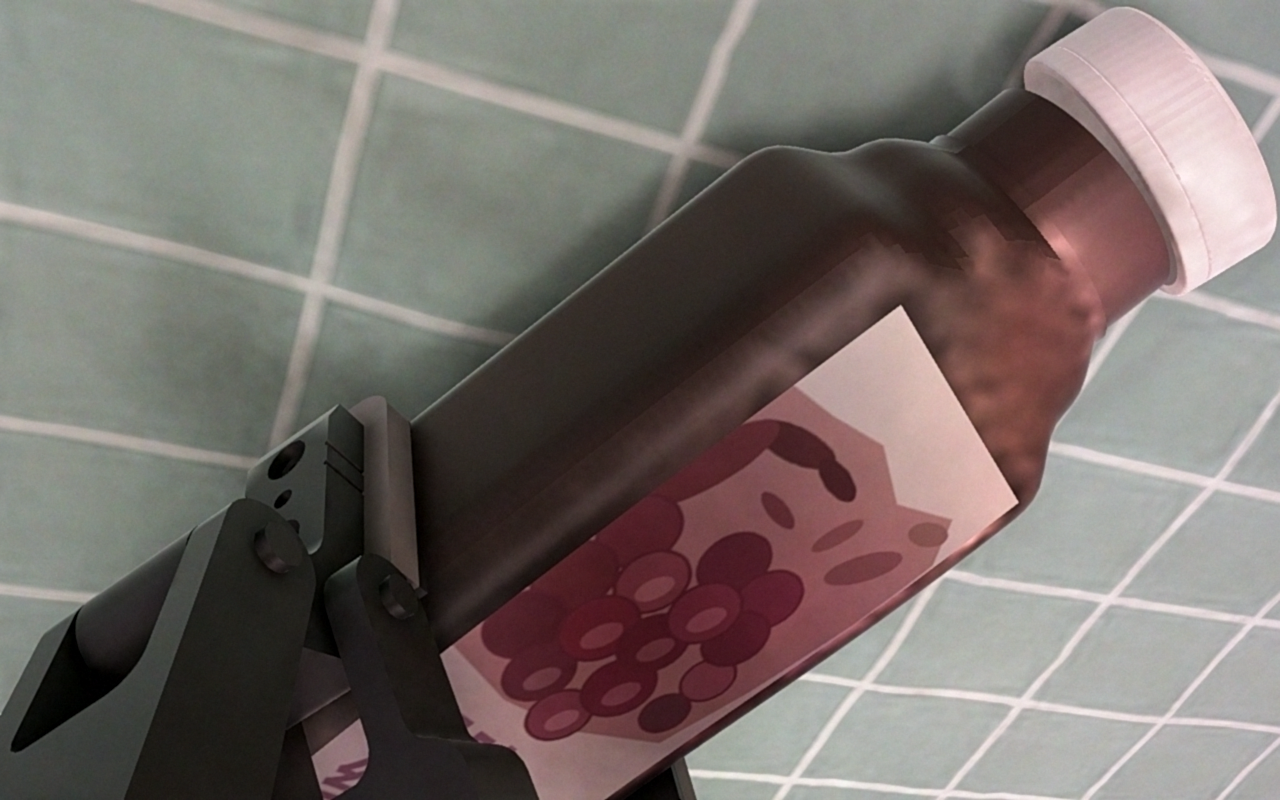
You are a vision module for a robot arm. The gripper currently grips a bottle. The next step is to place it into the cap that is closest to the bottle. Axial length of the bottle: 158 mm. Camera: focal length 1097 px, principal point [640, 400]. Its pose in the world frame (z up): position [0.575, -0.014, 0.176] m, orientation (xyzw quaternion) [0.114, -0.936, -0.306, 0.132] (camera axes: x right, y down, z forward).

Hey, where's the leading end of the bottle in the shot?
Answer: [1079, 190]

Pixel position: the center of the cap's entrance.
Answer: [1101, 179]

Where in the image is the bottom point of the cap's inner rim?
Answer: [1170, 286]

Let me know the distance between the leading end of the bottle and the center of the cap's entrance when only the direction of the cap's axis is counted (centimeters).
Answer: 0.40 cm

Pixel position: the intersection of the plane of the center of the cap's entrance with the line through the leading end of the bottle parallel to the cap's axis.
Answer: [1105, 174]

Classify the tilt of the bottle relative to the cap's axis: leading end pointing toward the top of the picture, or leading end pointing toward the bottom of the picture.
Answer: up

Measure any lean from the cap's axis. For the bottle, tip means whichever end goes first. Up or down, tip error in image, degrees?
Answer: Up 6°

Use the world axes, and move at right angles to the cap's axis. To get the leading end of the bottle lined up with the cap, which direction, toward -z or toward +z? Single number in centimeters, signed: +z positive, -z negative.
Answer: -0.26

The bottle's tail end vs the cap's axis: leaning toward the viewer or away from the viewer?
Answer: toward

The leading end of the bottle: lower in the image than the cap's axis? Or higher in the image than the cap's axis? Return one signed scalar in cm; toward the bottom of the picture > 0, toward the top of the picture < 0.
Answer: -0.03

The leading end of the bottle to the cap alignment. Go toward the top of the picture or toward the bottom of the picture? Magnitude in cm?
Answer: down, 0.03 cm

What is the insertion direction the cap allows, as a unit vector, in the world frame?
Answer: [-0.64, -0.77, 0.00]

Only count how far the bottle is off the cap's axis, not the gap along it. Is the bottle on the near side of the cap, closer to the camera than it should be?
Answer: Yes

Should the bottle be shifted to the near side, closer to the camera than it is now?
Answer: No

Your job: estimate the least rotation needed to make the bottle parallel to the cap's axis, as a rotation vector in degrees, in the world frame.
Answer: [-7, 6, 0]
